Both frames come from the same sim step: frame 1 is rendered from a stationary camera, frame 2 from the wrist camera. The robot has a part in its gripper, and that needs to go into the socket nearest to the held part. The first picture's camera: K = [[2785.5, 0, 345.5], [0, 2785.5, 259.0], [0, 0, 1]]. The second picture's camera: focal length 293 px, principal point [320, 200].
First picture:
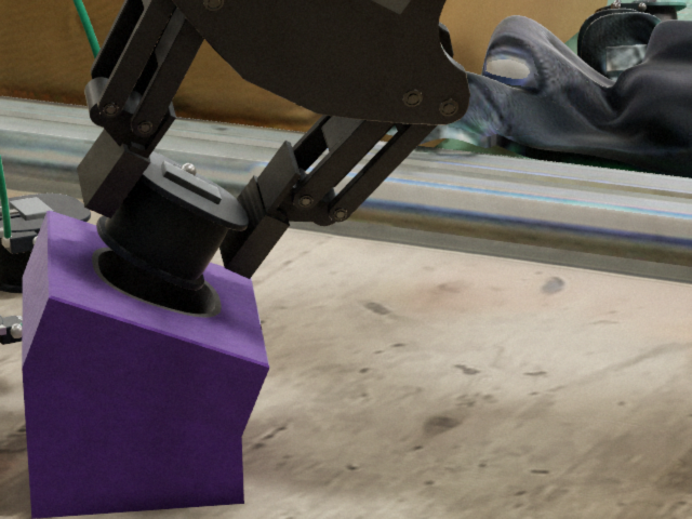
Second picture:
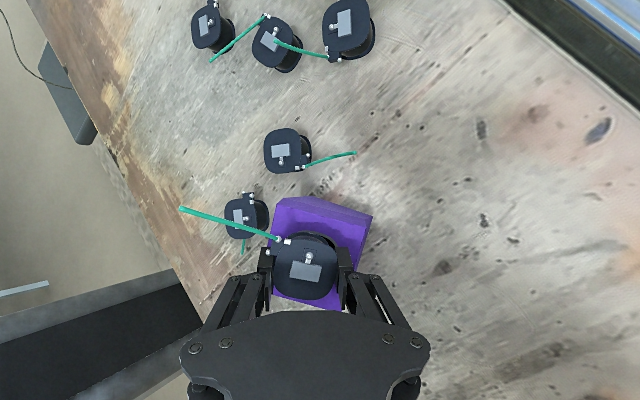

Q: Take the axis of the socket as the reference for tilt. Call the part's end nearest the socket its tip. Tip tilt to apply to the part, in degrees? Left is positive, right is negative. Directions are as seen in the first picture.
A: -9°
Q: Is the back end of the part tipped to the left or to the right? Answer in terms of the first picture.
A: right
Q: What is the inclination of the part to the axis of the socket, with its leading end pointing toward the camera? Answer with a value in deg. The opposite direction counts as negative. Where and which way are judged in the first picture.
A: 4
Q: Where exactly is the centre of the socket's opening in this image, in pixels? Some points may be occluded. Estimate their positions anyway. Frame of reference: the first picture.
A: [156, 281]
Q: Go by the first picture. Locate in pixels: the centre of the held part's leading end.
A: [148, 255]
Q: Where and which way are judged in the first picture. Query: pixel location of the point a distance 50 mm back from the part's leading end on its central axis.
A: [243, 91]
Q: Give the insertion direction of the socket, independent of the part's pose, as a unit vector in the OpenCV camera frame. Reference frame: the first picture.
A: [-0.36, 0.88, 0.30]
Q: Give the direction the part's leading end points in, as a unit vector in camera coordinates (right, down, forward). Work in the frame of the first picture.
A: [-0.50, 0.84, 0.22]
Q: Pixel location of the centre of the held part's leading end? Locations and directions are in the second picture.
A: [304, 256]
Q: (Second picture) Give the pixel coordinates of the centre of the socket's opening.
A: [311, 257]
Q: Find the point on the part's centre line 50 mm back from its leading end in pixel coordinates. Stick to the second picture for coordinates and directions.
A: [307, 296]
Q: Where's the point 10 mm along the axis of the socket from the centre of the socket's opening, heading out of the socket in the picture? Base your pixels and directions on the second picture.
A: [309, 263]
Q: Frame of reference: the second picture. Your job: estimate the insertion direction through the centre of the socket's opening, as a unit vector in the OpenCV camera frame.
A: [0.09, -0.20, 0.98]
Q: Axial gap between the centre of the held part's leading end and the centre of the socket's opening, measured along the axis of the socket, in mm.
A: 6 mm
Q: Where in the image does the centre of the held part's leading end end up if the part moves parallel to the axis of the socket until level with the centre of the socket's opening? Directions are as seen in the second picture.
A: [305, 252]
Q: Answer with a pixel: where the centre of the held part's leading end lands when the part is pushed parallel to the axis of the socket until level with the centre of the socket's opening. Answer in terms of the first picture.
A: [141, 274]
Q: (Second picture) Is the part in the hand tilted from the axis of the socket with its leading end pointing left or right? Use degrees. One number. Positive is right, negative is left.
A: -9
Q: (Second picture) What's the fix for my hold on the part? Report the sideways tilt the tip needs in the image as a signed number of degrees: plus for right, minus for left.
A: 9°
